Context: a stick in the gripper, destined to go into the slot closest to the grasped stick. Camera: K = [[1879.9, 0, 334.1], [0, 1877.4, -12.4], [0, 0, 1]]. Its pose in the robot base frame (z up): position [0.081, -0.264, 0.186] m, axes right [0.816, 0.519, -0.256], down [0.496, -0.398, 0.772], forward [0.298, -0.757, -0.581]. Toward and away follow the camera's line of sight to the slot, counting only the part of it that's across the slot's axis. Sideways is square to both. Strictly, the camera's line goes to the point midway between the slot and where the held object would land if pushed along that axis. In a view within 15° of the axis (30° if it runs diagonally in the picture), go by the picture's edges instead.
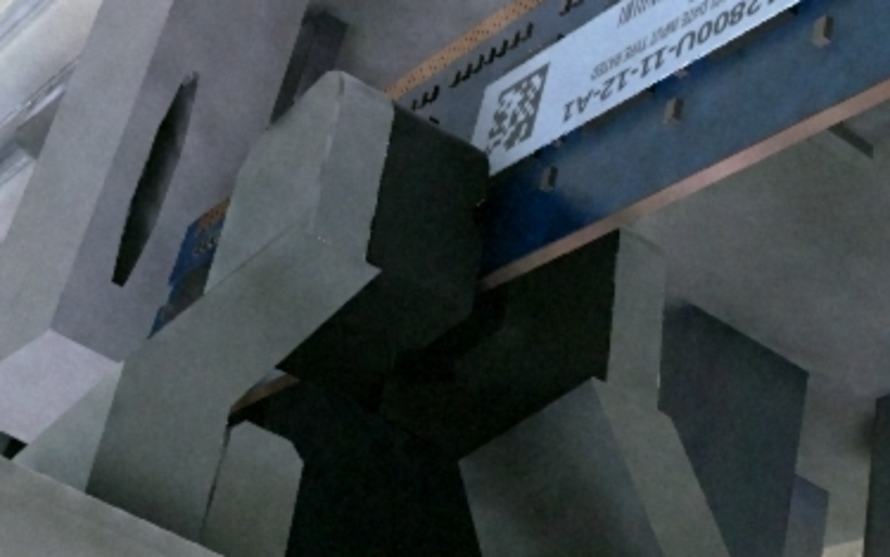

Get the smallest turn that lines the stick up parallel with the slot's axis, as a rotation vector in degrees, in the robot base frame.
[-2, 0, -2]
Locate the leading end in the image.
[152, 342]
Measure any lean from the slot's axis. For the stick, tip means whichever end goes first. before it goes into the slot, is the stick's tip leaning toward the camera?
no
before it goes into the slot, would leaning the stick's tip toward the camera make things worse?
no
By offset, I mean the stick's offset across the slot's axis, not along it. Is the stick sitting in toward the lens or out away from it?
in
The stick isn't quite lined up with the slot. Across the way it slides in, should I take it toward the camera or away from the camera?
away
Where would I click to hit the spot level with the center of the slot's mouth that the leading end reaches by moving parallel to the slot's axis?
[136, 351]
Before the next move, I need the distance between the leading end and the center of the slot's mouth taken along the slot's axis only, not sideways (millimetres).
4
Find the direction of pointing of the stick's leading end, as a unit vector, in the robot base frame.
[0.04, -1.00, -0.04]
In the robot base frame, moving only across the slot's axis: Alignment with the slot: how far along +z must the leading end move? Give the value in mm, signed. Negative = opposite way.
-22
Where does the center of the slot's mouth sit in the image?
[157, 173]
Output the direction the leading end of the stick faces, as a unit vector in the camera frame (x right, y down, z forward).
[-0.47, 0.39, 0.79]
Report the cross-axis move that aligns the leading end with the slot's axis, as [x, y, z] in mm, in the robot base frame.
[-5.1, 0.0, -21.6]
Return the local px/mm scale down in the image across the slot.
8.3
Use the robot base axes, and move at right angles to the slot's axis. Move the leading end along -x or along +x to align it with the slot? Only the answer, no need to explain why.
-x
